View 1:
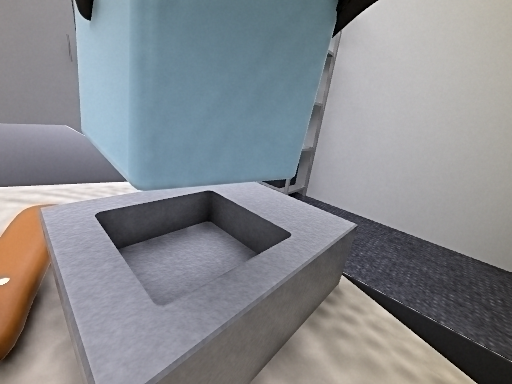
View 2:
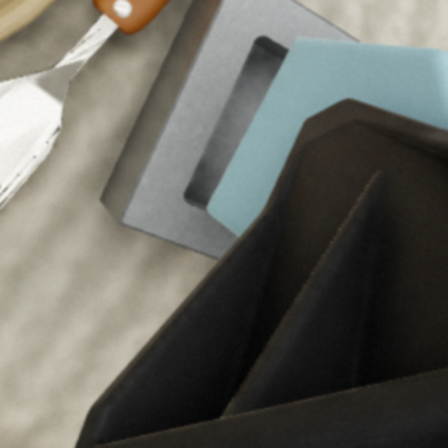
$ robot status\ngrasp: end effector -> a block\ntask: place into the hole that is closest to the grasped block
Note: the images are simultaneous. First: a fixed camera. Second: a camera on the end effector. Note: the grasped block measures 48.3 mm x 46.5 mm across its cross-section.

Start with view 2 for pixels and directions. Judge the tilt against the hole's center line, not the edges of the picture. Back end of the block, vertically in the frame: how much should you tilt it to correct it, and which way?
3°, up
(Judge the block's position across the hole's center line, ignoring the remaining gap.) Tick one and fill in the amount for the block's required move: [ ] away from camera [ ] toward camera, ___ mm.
Away from camera, 3.3 mm
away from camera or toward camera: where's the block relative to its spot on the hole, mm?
toward camera, 3.3 mm
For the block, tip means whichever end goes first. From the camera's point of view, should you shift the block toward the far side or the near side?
The far side
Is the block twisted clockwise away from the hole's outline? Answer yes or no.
Yes
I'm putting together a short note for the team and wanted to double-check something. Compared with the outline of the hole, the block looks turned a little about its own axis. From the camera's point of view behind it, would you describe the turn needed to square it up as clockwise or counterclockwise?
Counterclockwise
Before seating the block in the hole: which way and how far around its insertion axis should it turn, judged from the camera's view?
counterclockwise 3°
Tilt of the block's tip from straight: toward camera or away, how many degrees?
Toward, 4°
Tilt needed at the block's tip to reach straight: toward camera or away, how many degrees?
Away, 4°
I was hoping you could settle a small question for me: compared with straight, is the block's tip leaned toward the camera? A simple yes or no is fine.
Yes
